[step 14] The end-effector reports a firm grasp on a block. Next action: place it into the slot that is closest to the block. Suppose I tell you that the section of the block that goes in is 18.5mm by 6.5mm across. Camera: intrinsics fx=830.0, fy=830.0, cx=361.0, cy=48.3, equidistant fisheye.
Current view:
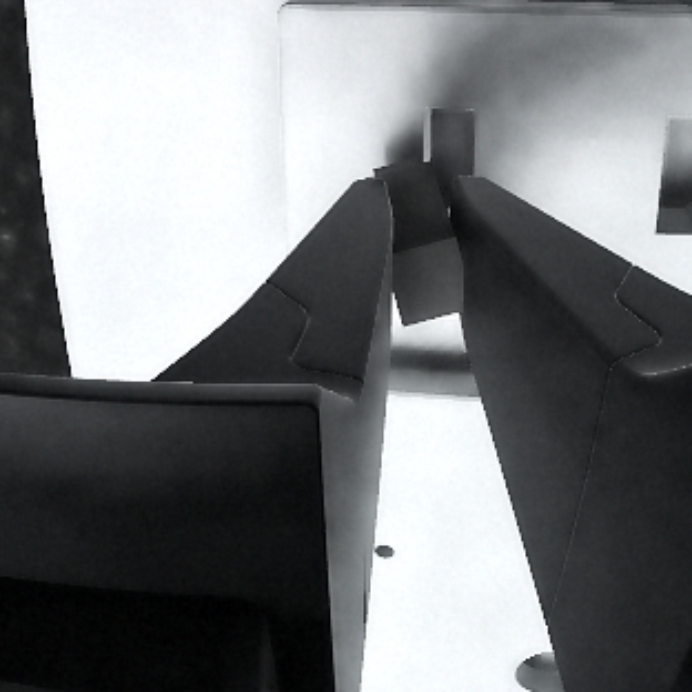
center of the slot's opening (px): [448, 172]
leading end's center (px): [409, 221]
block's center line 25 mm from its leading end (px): [428, 280]
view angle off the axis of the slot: 20°
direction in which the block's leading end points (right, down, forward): [-0.04, -0.09, 1.00]
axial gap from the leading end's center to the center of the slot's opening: 2.5 mm
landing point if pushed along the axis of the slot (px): [411, 214]
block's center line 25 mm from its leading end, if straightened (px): [381, 298]
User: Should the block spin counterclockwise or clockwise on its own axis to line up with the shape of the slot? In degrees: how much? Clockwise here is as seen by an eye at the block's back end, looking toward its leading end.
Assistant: clockwise, 15°
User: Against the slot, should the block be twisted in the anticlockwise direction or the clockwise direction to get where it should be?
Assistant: clockwise
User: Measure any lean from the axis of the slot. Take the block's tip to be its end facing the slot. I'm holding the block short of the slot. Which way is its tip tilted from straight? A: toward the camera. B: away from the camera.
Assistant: B
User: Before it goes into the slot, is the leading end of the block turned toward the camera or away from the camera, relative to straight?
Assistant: away
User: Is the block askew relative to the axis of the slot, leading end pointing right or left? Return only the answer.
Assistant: left
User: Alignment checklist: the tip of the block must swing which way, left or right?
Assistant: right
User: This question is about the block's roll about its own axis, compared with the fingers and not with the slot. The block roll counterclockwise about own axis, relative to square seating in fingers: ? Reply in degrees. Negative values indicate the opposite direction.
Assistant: 14
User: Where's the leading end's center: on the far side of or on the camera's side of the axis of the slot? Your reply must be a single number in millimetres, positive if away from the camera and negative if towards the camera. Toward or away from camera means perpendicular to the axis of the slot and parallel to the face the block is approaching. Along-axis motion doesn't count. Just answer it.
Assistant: 8.4
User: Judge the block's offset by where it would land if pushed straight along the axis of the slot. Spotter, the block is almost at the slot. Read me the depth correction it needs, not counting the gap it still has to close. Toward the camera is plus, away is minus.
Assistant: +8.4 mm
